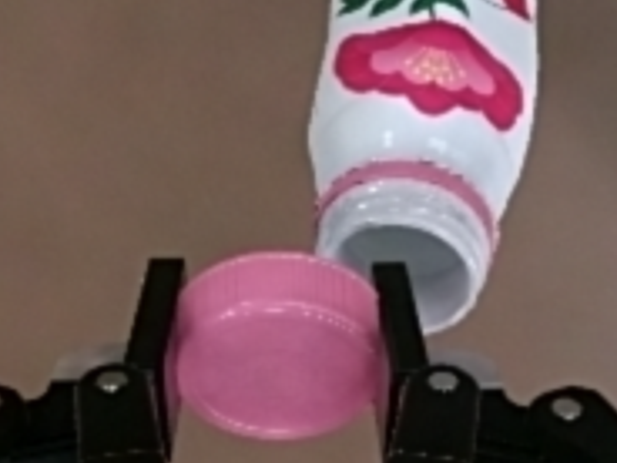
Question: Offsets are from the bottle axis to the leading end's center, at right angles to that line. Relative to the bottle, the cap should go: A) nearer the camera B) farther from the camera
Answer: B
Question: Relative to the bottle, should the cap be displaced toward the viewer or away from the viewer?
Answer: Away from the viewer
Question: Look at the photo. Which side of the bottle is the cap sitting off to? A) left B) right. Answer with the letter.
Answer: A
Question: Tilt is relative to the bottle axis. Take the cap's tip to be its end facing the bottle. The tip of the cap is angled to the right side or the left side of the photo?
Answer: It is angled to the left side.
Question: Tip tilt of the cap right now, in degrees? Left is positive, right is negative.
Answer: +11°
